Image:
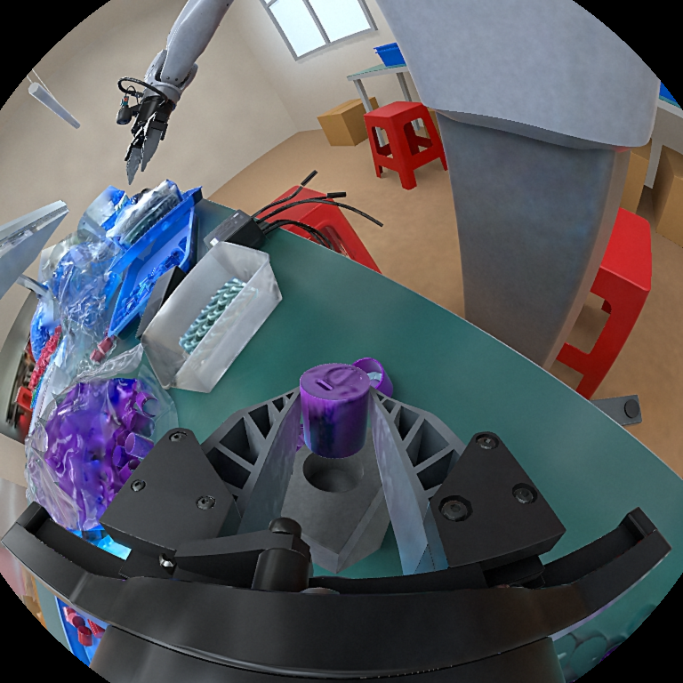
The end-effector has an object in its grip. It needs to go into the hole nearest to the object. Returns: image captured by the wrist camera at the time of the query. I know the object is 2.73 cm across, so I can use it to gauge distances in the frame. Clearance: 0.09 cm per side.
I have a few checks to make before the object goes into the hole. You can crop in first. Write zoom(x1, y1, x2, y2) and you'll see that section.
zoom(230, 320, 420, 510)
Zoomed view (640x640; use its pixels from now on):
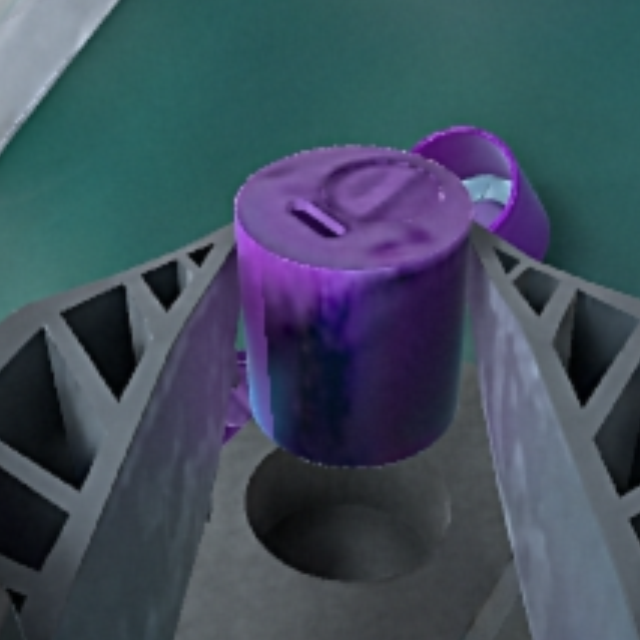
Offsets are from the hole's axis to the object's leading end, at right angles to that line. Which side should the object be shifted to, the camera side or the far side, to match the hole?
The camera side, 2.4 mm.
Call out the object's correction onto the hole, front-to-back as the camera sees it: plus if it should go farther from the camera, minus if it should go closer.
-2.4 mm
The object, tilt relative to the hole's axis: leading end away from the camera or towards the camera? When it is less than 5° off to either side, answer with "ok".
ok
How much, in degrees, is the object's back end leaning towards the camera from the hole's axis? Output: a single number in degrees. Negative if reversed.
0.0
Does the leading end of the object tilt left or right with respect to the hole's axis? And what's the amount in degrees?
3.0° right
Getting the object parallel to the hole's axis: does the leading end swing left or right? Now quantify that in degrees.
3.0° left
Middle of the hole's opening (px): x=347, y=500
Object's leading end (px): x=355, y=394
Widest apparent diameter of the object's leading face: 208 px
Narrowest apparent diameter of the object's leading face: 140 px
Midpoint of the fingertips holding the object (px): x=355, y=280
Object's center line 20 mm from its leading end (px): x=354, y=272
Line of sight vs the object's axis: 47.0°
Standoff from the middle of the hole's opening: 19.0 mm
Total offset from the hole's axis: 2.4 mm
